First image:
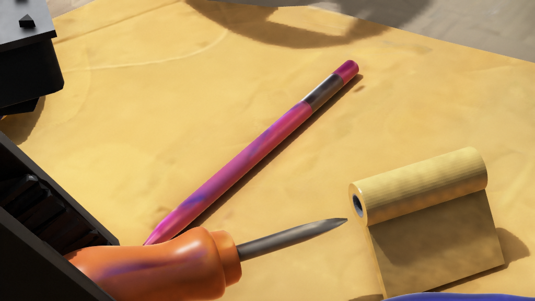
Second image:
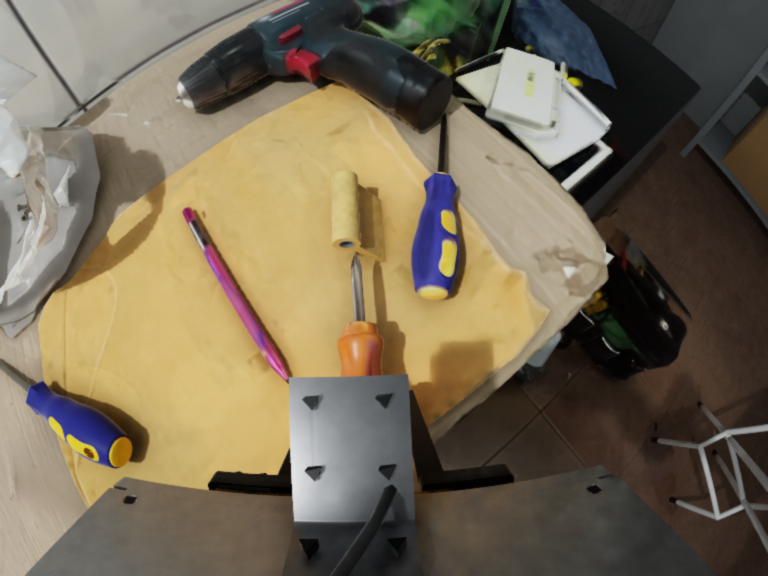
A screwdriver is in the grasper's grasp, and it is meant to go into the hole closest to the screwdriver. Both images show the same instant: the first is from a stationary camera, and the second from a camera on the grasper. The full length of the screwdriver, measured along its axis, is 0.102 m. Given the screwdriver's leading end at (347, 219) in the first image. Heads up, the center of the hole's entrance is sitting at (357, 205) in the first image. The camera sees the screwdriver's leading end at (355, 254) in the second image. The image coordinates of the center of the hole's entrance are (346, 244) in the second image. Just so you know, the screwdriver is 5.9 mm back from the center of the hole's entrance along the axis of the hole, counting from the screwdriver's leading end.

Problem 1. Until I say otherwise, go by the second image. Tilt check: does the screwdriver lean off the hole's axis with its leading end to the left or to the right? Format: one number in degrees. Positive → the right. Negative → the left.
0
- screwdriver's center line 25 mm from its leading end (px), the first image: (276, 241)
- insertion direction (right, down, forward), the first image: [0.93, -0.27, 0.23]
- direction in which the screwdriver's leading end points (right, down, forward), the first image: [0.94, -0.26, 0.23]
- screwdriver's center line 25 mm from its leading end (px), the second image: (357, 297)
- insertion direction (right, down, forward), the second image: [-0.07, -0.94, 0.34]
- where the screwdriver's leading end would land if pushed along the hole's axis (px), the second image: (355, 244)
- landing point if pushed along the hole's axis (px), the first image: (363, 214)

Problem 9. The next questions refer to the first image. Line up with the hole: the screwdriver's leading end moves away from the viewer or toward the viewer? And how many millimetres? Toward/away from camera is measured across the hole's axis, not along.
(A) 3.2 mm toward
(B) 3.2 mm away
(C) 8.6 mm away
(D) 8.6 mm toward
B

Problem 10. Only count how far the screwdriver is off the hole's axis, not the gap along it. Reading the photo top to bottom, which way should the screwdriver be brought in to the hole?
Toward the top

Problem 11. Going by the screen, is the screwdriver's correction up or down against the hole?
The correction is up on the screen.
